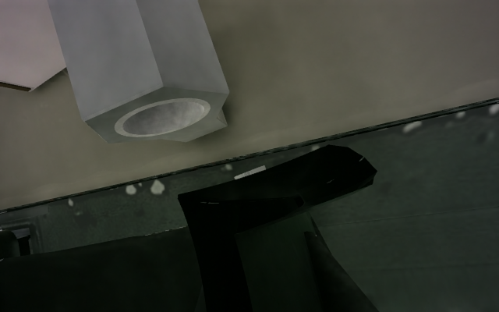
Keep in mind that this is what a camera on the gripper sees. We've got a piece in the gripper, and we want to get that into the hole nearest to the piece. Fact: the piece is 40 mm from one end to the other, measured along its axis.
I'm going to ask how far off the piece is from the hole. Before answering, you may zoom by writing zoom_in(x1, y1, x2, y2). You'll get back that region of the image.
zoom_in(60, 0, 350, 290)
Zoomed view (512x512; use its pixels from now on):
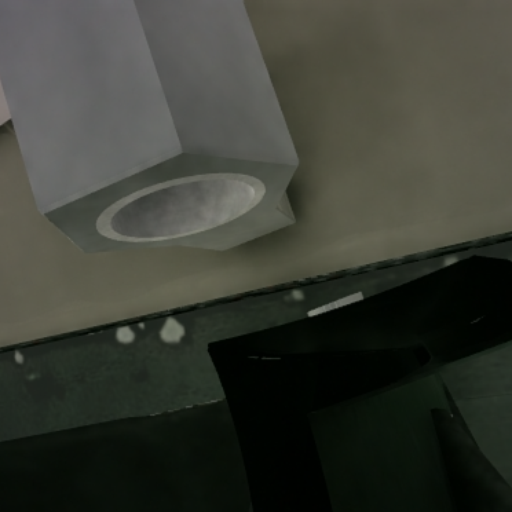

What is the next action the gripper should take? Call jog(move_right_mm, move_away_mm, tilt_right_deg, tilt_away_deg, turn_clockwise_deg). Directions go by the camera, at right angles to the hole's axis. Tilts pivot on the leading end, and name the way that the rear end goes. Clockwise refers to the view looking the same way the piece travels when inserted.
jog(-20.5, -11.8, -2, 0, 0)

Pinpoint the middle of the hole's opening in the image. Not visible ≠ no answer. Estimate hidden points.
[187, 211]

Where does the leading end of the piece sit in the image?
[334, 302]

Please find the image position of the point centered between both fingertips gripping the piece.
[359, 358]

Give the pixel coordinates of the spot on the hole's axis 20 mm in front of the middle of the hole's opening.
[222, 321]

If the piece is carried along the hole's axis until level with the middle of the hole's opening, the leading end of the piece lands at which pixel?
[298, 199]
